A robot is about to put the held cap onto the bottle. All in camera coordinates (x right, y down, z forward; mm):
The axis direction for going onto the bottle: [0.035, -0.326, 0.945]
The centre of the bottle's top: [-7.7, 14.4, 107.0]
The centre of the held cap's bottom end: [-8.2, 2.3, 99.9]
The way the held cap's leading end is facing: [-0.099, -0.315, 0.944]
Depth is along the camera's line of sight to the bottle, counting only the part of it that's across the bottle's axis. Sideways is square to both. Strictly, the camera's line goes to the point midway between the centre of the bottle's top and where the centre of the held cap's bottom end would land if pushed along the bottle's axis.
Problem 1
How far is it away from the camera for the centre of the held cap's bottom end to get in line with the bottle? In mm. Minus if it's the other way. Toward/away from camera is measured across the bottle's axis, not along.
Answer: 13.2
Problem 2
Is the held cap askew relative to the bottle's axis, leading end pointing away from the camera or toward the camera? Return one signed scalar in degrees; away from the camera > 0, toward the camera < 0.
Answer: 2.6
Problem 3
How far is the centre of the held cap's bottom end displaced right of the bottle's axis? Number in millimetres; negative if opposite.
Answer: -4.0
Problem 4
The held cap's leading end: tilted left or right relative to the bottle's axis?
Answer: Left
